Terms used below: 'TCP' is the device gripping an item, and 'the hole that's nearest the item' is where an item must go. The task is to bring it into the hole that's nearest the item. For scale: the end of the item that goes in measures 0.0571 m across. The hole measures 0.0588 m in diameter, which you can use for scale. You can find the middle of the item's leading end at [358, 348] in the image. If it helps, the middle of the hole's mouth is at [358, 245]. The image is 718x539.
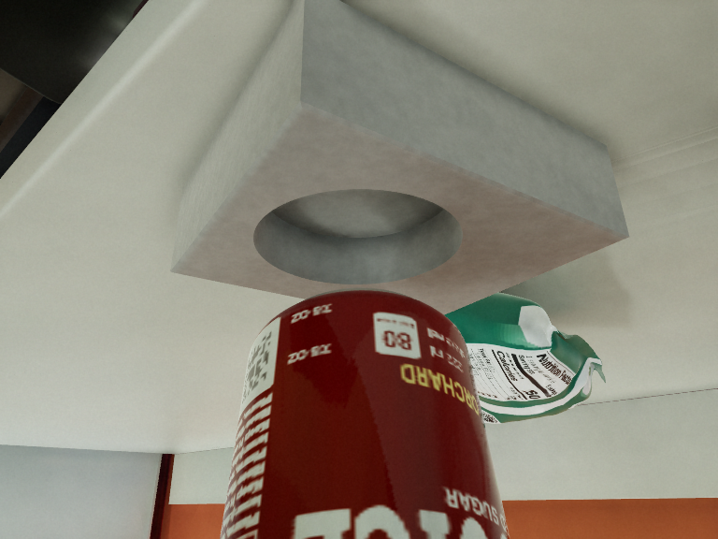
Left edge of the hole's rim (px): [255, 246]
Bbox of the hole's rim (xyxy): [253, 189, 462, 284]
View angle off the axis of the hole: 63°
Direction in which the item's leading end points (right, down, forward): [-0.03, -0.69, 0.72]

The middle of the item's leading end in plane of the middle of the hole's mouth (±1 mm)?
No
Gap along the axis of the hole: 29 mm
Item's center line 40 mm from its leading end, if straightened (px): [360, 511]
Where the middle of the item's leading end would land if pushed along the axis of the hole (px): [356, 251]

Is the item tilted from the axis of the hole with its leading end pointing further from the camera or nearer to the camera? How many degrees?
Further, 22°

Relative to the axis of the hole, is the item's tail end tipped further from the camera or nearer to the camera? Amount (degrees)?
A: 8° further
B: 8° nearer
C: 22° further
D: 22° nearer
D

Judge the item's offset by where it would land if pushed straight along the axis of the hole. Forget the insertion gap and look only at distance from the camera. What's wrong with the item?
Too far from the camera.

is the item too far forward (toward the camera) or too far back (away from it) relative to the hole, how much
too far back, 4 mm

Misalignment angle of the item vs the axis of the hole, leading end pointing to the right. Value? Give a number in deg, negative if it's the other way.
-1
